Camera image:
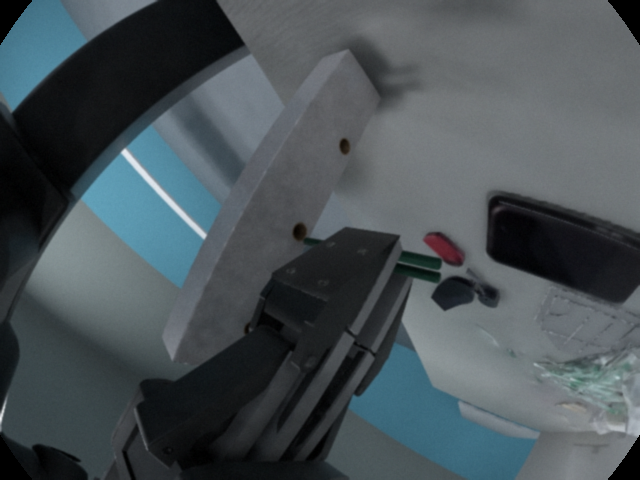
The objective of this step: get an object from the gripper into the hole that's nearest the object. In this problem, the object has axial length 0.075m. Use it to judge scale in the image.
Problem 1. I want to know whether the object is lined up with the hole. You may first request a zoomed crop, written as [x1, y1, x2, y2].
[230, 190, 330, 290]
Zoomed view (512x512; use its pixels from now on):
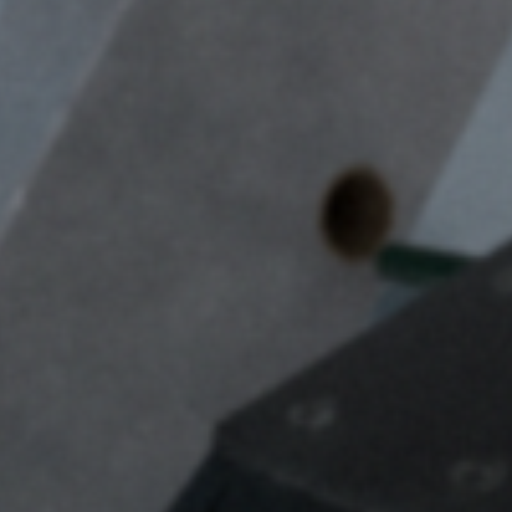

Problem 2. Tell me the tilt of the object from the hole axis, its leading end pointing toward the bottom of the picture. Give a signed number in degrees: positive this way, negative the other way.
4

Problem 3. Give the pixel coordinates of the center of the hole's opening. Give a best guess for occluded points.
(357, 214)

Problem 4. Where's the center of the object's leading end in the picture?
(385, 261)

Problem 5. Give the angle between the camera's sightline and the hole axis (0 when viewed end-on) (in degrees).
42 degrees

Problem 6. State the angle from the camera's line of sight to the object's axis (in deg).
42 degrees

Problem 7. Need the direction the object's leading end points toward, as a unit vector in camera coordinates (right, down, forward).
[-0.70, -0.15, 0.70]

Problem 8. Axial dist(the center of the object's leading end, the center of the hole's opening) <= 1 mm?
no

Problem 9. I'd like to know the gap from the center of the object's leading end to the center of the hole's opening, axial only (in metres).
0.006 m

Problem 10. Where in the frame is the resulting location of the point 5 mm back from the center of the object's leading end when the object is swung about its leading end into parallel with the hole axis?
(417, 272)

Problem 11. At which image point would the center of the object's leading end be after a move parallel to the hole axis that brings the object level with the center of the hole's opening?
(351, 249)
